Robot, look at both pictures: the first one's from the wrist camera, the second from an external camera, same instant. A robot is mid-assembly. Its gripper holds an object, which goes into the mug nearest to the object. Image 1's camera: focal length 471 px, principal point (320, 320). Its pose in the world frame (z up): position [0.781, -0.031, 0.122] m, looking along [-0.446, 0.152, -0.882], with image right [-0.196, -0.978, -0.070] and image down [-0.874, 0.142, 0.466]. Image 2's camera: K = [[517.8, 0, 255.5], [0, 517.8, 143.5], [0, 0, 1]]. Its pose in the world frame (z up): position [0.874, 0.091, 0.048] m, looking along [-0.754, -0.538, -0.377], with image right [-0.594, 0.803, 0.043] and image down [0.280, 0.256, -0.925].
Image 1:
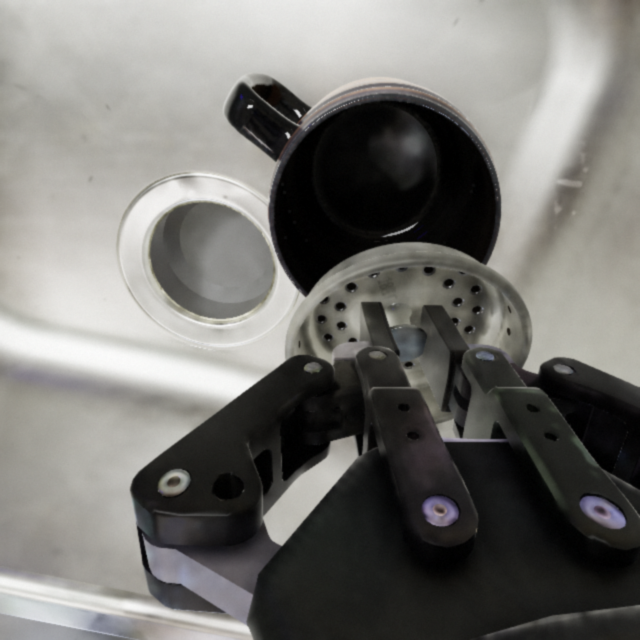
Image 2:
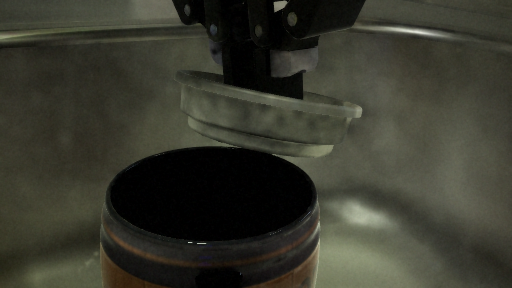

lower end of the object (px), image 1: (398, 312)
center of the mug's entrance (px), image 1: (383, 224)
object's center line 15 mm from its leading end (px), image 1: (402, 341)
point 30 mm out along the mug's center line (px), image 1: (388, 251)
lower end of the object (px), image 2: (258, 140)
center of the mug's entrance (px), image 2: (213, 185)
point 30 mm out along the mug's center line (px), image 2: (214, 116)
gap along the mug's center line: 10 mm
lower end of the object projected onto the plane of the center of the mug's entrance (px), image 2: (257, 161)
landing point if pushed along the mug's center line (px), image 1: (396, 301)
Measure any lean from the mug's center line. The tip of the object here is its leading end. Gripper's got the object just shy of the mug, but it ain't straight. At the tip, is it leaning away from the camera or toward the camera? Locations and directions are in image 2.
Toward
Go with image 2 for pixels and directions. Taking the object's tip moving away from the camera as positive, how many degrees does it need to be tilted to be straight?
12°
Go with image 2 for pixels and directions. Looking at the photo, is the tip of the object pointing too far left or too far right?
It's pointing too far left.
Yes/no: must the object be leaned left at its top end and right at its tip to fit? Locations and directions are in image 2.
yes
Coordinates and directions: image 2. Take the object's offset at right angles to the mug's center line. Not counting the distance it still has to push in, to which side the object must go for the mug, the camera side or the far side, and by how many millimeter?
To the camera side, 26 mm.
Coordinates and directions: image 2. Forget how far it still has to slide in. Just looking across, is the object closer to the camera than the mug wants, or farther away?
farther away
